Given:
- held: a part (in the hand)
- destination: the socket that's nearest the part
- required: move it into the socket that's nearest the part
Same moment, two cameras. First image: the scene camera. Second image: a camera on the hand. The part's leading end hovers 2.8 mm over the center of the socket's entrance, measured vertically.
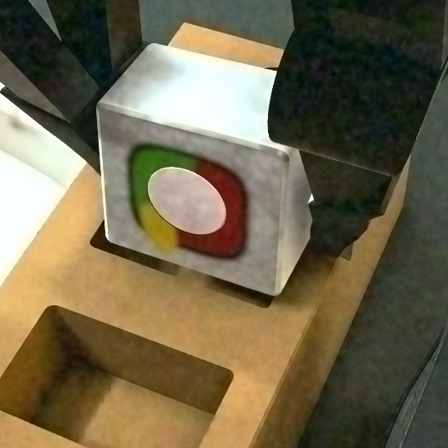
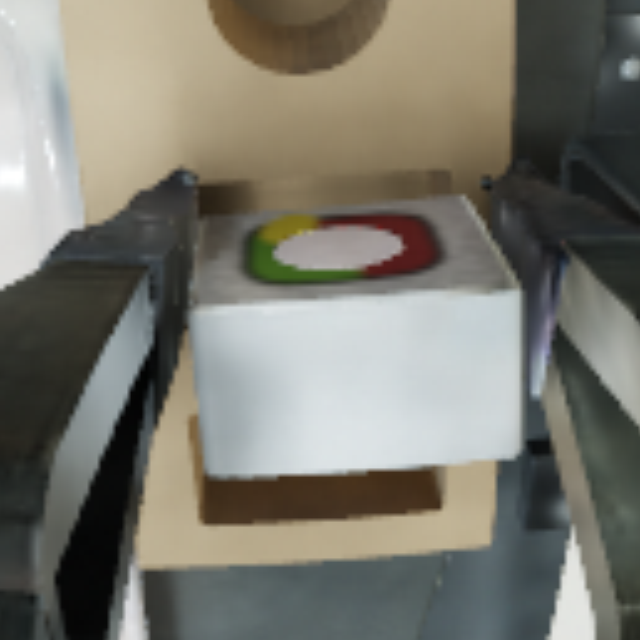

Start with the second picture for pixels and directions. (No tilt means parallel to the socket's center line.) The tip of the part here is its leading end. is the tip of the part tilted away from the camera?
yes
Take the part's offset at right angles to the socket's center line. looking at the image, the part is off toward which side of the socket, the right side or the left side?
the right side
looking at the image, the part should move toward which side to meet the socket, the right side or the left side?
the left side
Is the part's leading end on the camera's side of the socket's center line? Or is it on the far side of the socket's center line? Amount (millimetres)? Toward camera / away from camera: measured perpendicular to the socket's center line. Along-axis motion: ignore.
far side, 2.3 mm
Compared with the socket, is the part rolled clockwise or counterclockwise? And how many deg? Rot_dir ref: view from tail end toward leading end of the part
counterclockwise, 1.2°
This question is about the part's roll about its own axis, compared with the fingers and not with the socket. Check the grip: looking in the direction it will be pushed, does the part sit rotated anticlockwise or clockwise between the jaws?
It sits rotated anticlockwise between the jaws.
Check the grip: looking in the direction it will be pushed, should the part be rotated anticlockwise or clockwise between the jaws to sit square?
It should be rotated clockwise between the jaws.
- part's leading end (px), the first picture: [211, 236]
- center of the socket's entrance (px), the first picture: [200, 231]
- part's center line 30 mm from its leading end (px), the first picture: [212, 119]
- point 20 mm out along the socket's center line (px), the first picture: [193, 168]
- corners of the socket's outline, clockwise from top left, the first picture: [141, 162], [313, 218], [267, 309], [86, 245]
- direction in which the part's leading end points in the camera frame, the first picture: [-0.02, 0.72, 0.69]
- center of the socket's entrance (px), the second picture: [310, 254]
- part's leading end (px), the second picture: [337, 274]
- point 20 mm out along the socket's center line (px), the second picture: [319, 330]
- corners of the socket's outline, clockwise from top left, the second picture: [161, 184], [452, 167], [449, 315], [177, 332]
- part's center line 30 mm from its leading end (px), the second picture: [353, 366]
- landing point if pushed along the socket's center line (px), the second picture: [336, 264]
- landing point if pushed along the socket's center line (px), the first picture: [212, 244]
